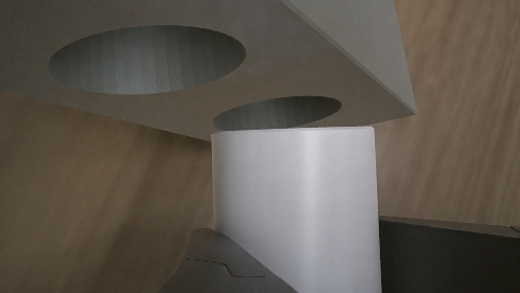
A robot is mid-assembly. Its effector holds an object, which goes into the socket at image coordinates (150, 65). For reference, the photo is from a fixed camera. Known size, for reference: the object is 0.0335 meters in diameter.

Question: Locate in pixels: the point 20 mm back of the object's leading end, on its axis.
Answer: [295, 226]
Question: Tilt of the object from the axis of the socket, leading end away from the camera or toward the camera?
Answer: toward
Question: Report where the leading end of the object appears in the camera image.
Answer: [291, 129]
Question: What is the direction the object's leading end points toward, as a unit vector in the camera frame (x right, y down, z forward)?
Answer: [-0.03, -1.00, 0.05]
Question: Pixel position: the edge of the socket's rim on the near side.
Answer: [132, 26]
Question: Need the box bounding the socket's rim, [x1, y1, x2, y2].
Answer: [48, 25, 245, 94]
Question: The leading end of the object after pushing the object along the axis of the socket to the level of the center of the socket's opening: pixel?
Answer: [281, 60]
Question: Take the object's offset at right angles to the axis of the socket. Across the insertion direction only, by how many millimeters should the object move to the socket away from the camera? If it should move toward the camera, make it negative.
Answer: -7.0 mm
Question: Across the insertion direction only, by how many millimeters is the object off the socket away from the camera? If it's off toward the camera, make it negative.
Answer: +7.0 mm
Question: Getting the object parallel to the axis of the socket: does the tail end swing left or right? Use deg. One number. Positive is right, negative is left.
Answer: 5
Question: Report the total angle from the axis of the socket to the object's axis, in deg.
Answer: 13
